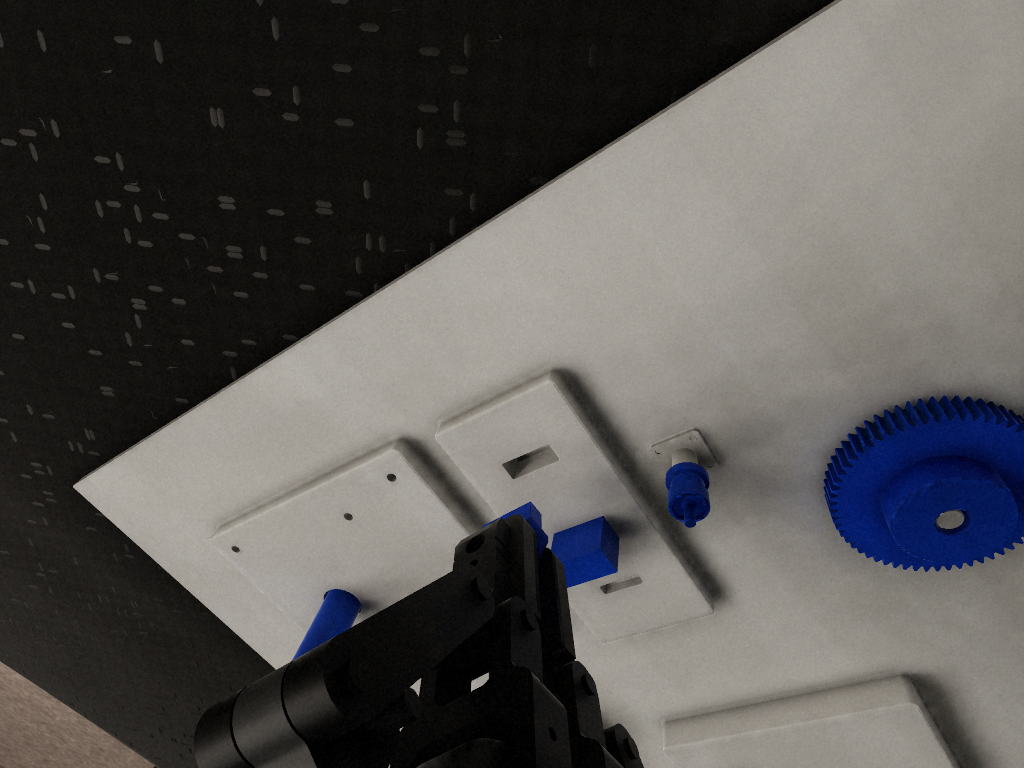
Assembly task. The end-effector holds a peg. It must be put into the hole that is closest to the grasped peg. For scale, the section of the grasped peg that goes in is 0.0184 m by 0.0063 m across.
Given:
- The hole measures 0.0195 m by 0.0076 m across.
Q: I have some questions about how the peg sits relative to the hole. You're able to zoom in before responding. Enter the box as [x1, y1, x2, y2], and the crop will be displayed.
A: [420, 430, 590, 600]
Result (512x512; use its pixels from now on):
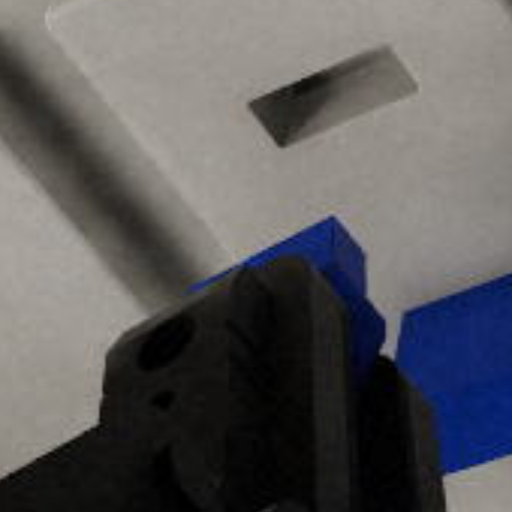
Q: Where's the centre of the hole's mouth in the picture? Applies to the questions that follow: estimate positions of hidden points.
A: [332, 98]
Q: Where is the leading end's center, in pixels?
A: [277, 272]
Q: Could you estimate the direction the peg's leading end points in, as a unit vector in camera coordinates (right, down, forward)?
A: [0.03, -0.46, 0.89]
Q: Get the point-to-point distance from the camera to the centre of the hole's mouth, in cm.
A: 22.7 cm
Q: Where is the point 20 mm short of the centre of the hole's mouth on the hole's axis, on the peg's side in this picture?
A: [302, 214]
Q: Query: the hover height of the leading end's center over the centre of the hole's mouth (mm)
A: 24
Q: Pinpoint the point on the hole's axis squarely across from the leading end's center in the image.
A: [295, 242]
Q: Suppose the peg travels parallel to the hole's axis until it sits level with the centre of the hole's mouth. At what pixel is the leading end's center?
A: [315, 126]
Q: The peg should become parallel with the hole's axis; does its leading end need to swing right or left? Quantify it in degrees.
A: 8 deg right
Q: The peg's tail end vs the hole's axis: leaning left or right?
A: right
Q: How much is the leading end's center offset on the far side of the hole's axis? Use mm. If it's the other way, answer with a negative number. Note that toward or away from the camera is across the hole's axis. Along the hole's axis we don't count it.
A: 5
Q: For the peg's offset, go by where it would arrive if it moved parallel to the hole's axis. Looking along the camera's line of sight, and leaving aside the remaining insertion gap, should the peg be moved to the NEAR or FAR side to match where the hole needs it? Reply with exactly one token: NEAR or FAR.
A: NEAR
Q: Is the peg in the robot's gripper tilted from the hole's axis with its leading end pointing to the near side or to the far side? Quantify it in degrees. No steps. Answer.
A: 5 deg to the far side
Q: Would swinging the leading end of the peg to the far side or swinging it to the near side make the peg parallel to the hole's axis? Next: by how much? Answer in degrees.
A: 5 deg to the near side
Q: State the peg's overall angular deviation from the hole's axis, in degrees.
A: 9
